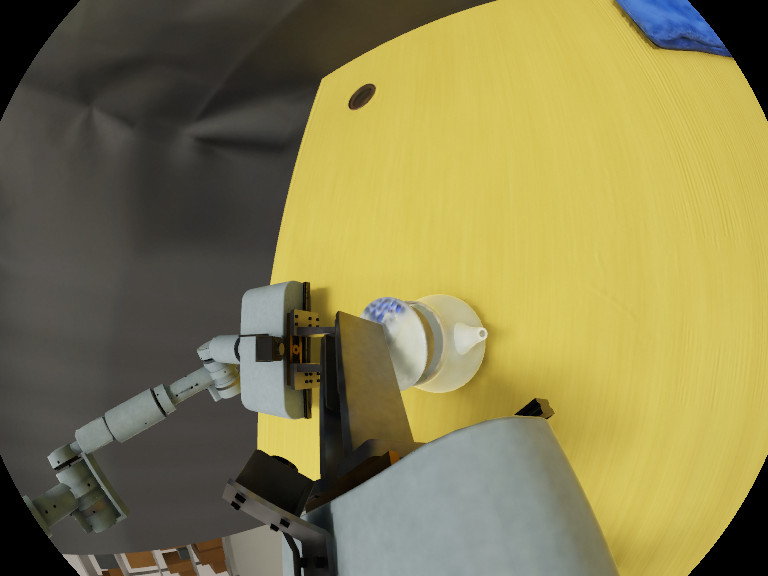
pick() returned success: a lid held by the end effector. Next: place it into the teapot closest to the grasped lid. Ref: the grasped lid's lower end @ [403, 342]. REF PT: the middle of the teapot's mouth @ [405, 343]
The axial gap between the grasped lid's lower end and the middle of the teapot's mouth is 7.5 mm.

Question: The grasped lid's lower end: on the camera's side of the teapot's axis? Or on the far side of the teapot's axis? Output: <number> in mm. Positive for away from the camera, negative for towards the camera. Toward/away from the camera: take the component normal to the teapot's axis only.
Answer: -3

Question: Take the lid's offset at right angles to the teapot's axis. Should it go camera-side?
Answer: No.

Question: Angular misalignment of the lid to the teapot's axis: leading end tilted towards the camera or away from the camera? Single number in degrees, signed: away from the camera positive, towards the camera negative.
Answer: -6.8

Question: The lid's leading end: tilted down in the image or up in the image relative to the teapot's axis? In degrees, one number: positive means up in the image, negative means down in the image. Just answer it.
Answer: 7.1

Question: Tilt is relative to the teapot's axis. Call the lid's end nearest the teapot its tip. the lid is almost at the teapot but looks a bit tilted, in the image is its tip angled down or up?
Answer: its tip is angled up.
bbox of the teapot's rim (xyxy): [374, 303, 442, 383]
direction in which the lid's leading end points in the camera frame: [0.69, 0.03, 0.73]
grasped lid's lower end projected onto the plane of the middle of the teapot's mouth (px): [408, 342]
